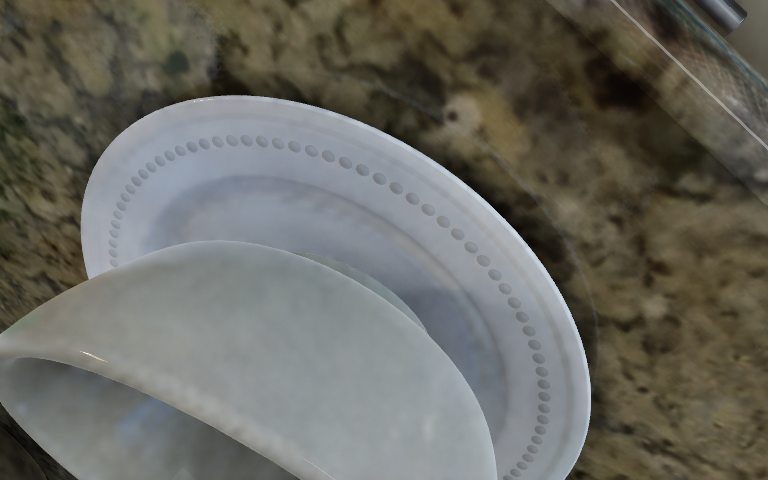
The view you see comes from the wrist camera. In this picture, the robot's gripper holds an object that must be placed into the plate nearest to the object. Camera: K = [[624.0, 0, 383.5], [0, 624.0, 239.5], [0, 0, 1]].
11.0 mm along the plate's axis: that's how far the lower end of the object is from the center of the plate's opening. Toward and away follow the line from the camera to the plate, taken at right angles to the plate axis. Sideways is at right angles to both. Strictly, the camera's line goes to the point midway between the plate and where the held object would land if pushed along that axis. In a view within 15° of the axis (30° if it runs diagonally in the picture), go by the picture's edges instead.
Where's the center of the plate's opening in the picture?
[317, 355]

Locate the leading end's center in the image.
[340, 326]

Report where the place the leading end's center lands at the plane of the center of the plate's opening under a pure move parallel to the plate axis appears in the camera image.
[355, 303]

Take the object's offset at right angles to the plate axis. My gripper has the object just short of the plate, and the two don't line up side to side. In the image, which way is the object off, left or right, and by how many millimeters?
Right, 0.9 mm

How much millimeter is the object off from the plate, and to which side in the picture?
0.9 mm to the right

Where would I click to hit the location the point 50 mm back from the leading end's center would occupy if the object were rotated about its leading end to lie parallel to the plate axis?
[251, 461]

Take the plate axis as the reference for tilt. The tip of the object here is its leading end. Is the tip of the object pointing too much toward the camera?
Yes

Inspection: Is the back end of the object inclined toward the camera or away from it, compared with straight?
The back end is inclined 10° away from the camera.

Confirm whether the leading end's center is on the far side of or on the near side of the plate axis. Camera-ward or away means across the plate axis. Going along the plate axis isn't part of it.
near side

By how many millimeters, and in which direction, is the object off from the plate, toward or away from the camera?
32.9 mm toward the camera

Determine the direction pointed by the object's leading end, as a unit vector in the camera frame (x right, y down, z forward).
[0.41, -0.66, 0.63]

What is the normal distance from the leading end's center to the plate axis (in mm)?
32.9 mm

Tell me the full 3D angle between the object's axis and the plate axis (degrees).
10 deg
